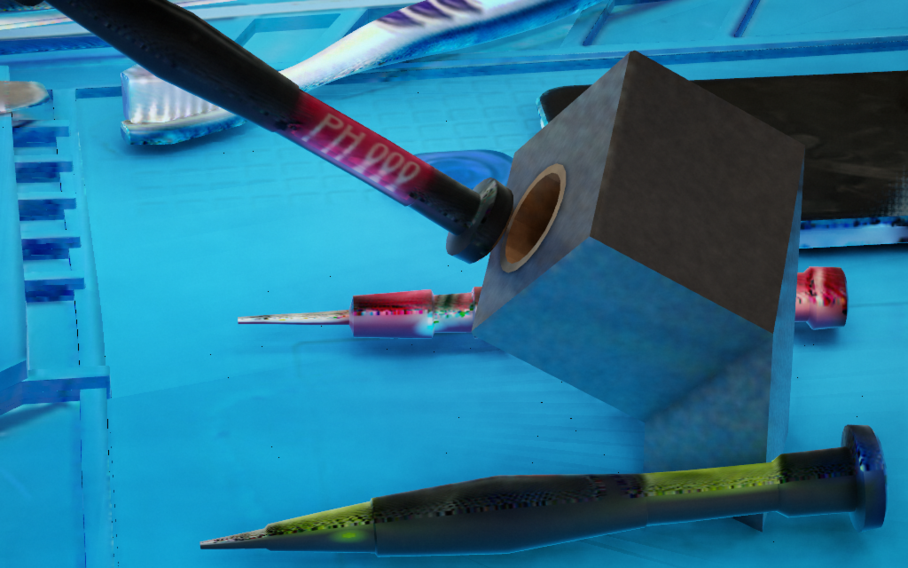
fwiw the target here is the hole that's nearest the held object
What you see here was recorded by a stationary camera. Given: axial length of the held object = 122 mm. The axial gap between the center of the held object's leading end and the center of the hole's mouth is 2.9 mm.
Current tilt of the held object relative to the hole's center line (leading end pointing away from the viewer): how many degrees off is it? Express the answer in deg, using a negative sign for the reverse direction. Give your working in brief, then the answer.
Leading end at (492, 228)
50 mm back along its center line: (242, 81)
If it were straight, that would be at (233, 92)
The difference has a component of 2.4 px toward the viewer
At about 1.38 px/mm, that's 2.4 / 1.38 = 1.7 mm
Its rear end leans asin(1.7 / 50) = 2° that way, so its leading end points away from the viewer
Answer: 2

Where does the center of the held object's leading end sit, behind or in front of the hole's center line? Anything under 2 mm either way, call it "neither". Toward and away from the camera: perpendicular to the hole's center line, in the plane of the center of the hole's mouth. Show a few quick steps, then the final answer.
Leading end at (492, 228), hole at (532, 217)
Gap along the axis ≈ 2.9 mm
Pushed straight in, it lands at (506, 236)
Its miss has a component of 14.1 px away from the viewer
Scale that way ≈ 1.95 px/mm
Offset = 14.1 / 1.95 = 7.2 mm
Answer: behind

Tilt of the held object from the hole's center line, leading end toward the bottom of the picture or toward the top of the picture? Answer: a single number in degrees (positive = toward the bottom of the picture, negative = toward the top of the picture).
3

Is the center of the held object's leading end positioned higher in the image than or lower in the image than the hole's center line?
lower

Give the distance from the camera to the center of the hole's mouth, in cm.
48.5 cm

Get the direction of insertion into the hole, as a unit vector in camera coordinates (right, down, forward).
[0.84, 0.44, 0.32]
